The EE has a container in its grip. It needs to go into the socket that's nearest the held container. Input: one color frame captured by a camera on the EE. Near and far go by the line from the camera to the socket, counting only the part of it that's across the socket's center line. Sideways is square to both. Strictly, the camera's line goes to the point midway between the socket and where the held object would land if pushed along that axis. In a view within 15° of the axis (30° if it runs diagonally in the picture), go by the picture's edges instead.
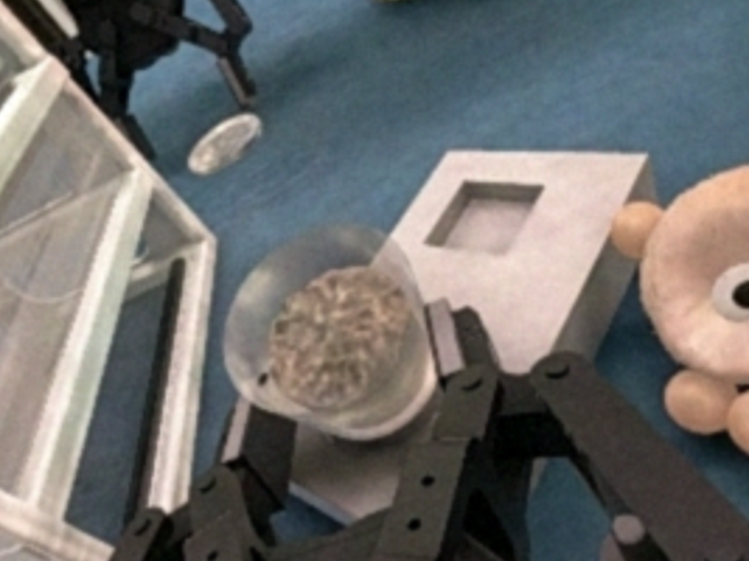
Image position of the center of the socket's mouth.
[380, 380]
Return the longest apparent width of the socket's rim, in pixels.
154
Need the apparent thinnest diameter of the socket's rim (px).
116
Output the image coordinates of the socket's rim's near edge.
[419, 431]
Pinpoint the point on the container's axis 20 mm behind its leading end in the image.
[344, 342]
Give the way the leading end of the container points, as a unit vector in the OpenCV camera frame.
[0.43, 0.52, 0.74]
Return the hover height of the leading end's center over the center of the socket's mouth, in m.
0.007
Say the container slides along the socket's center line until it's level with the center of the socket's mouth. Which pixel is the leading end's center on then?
[380, 381]
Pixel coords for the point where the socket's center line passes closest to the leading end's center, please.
[371, 368]
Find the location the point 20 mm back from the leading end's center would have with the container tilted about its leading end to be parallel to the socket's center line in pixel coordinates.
[342, 333]
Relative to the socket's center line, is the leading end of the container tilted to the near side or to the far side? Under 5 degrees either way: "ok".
far side
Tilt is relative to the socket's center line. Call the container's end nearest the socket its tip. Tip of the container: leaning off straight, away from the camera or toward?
Away
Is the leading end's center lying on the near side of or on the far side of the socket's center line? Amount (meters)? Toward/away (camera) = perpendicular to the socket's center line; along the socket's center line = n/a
0.000 m
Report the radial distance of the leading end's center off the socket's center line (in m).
0.000
